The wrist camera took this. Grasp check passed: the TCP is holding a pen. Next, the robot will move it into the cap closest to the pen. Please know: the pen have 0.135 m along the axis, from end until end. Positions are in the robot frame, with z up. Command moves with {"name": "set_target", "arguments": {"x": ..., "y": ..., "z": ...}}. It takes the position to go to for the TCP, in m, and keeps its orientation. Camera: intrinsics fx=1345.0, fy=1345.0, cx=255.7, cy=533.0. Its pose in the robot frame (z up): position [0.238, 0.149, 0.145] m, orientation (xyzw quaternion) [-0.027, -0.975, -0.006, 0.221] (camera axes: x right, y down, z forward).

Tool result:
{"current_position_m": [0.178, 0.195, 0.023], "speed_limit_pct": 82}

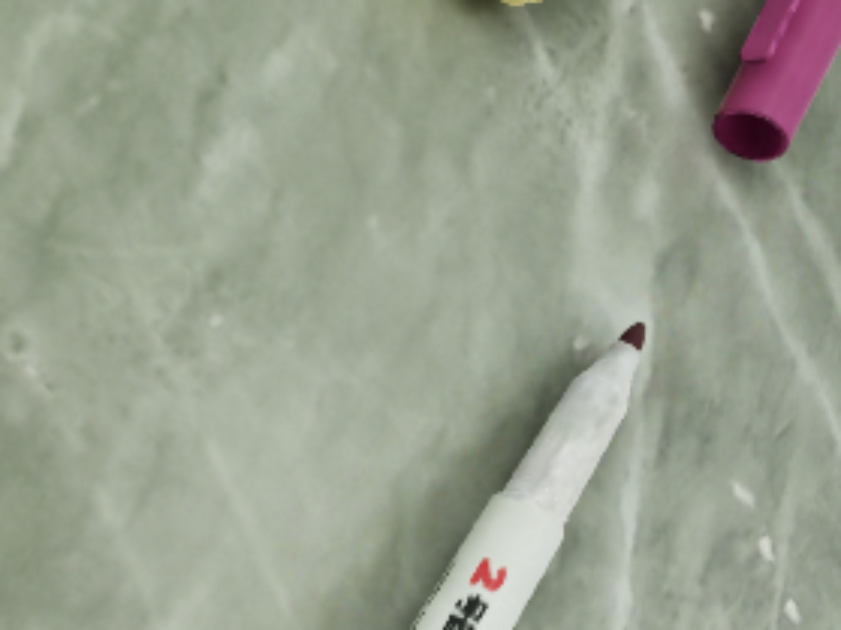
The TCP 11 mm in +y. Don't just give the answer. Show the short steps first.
Now at [0.178, 0.195, 0.023]
Move by [0.000, 0.011, 0.000]
x: 0.178 + 0.000 = 0.178
y: 0.195 + 0.011 = 0.206
z: 0.023 + 0.000 = 0.023
Answer: {"name": "set_target", "arguments": {"x": 0.178, "y": 0.206, "z": 0.023}}
